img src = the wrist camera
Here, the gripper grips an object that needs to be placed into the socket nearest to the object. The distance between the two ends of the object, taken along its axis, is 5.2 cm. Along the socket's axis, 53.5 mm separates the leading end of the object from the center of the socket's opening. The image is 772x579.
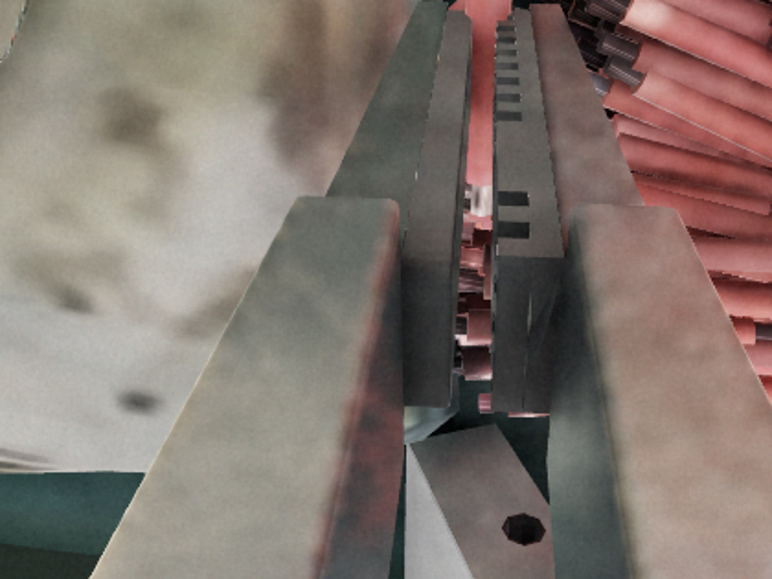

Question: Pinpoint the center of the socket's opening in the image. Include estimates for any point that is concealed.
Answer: [523, 529]

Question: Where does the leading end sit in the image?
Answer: [481, 213]

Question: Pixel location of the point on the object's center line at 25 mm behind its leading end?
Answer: [488, 22]

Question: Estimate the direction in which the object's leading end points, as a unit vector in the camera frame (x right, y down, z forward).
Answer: [-0.01, 0.87, 0.49]

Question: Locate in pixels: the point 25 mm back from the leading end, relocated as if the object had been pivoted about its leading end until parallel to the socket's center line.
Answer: [491, 16]

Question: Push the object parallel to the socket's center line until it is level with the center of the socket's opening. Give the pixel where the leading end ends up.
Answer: [465, 534]

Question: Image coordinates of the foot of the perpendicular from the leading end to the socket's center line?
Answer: [551, 211]

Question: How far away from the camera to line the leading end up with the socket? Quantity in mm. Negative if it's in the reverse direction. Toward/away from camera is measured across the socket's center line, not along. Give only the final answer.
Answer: 2.2

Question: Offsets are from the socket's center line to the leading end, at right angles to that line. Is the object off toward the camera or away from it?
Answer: toward

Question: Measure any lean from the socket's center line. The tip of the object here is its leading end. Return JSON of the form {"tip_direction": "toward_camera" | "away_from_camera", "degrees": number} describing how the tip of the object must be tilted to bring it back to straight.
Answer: {"tip_direction": "toward_camera", "degrees": 7}

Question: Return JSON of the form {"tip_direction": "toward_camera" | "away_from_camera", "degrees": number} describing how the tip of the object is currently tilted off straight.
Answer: {"tip_direction": "away_from_camera", "degrees": 7}

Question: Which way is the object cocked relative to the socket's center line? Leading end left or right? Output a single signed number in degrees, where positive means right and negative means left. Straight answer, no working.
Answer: 0
